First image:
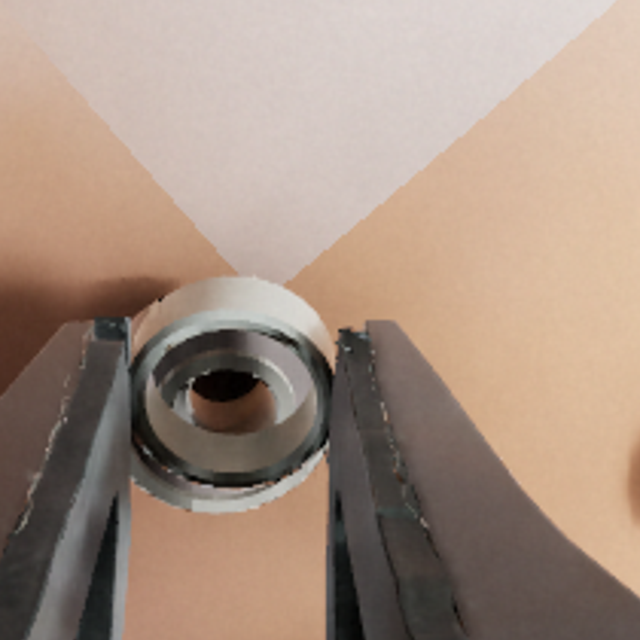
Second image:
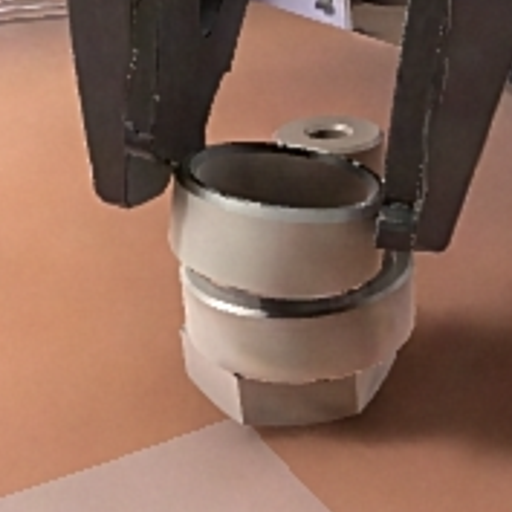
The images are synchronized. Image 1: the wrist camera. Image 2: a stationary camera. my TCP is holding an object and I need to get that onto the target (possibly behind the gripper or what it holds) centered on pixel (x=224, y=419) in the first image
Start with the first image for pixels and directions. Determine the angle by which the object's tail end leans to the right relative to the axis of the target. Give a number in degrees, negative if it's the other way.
-10
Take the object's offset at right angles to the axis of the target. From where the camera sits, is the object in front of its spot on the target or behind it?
in front
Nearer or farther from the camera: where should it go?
farther
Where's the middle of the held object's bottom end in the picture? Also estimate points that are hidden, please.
[233, 363]
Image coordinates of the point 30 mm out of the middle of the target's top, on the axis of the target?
[283, 624]
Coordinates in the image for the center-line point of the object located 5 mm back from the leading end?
[231, 394]
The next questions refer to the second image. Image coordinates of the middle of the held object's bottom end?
[275, 253]
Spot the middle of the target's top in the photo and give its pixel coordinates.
[296, 254]
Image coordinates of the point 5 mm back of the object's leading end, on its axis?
[281, 196]
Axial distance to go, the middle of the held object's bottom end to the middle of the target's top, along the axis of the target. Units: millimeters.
3.8 mm
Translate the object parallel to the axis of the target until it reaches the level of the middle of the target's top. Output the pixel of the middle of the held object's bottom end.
[278, 293]
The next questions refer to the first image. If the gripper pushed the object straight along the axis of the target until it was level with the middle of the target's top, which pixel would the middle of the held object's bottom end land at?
[227, 344]
